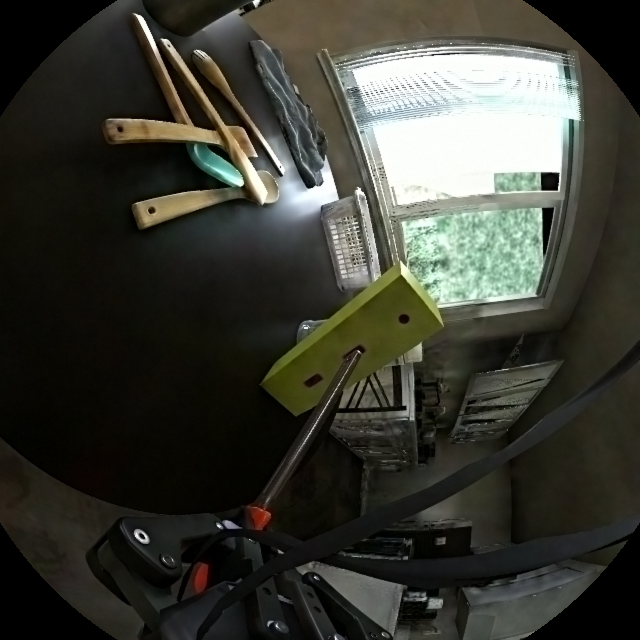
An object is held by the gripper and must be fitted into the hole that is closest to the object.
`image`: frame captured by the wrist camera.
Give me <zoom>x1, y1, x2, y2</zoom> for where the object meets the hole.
<zoom>300, 310, 400, 410</zoom>
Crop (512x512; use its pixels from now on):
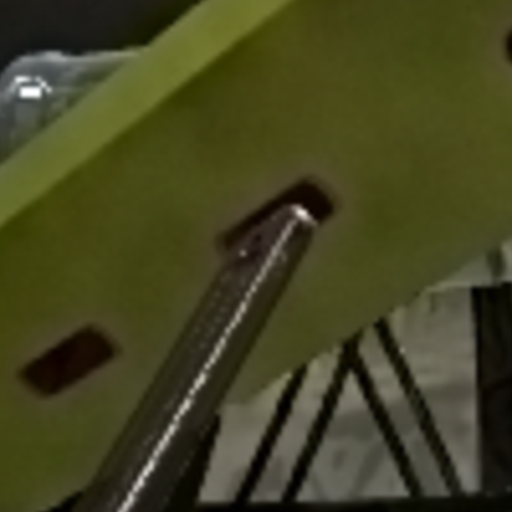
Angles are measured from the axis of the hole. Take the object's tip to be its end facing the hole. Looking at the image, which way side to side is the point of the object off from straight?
Right
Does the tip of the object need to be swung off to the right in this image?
No.
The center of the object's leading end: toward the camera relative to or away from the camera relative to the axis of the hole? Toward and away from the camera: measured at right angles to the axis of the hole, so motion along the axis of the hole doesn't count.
toward
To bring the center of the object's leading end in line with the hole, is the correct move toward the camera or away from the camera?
away
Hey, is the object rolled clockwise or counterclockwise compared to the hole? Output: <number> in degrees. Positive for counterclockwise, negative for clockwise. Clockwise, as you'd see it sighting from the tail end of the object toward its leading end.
3.5
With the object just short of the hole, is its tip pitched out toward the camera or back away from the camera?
Out toward the camera
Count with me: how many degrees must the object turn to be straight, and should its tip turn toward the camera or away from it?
6.0 degrees, away from the camera.
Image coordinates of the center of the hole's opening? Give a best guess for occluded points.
(276, 224)
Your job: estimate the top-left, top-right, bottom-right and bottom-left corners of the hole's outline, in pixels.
(216, 239), (307, 176), (339, 209), (247, 270)
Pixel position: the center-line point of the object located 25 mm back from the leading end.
(236, 302)
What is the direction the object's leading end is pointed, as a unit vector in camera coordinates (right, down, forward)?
[0.43, -0.48, 0.76]
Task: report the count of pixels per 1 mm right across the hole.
4.9
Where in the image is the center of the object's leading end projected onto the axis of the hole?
(269, 250)
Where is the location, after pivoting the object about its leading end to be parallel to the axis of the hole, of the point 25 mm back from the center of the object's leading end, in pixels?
(260, 299)
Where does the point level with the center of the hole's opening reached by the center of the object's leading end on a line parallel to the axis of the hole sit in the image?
(289, 198)
